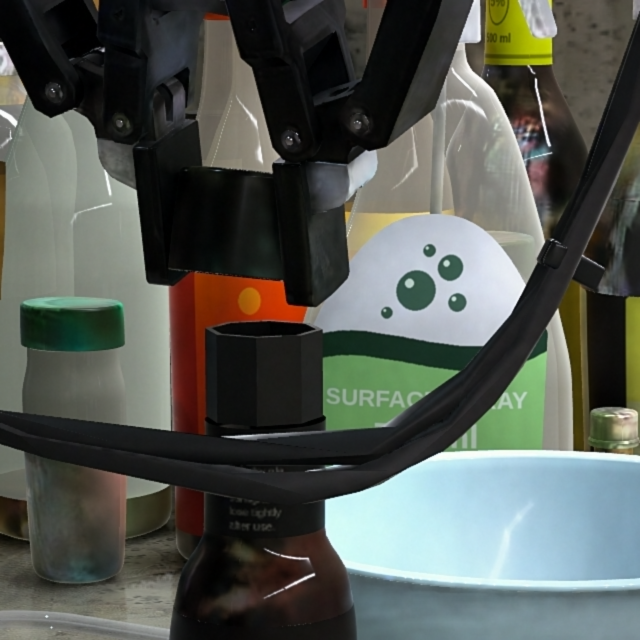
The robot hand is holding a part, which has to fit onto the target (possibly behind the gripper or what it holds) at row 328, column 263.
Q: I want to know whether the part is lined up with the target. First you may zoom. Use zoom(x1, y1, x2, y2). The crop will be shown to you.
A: zoom(80, 60, 380, 360)
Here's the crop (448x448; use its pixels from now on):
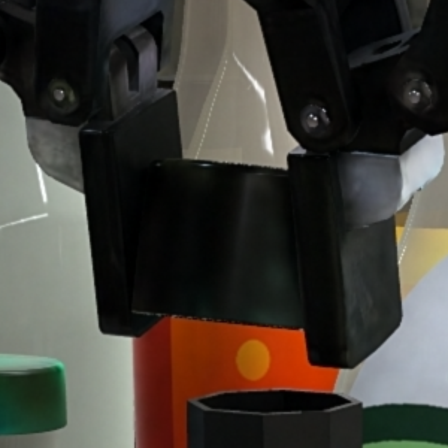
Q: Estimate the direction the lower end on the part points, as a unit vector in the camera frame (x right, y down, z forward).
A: [-0.11, 0.99, 0.01]
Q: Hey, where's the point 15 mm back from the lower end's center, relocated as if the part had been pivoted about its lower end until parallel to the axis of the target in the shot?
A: [233, 233]
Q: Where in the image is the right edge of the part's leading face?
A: [337, 335]
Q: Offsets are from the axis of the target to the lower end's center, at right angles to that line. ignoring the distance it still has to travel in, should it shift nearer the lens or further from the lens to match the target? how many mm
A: nearer the lens, 2.9 mm
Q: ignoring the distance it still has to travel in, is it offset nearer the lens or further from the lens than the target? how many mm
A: further from the lens, 2.9 mm
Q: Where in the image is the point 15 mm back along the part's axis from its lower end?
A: [244, 233]
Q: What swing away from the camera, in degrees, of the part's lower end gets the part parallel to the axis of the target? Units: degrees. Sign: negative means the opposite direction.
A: 7.4
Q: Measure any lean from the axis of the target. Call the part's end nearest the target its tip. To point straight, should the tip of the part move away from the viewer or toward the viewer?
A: away
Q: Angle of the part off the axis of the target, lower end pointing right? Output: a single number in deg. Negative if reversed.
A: -6.8
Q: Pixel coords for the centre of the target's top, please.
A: [274, 401]
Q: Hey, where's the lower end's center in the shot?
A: [234, 324]
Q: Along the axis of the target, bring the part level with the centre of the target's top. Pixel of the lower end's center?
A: [234, 399]
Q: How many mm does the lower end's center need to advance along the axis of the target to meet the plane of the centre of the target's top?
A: 12.5 mm
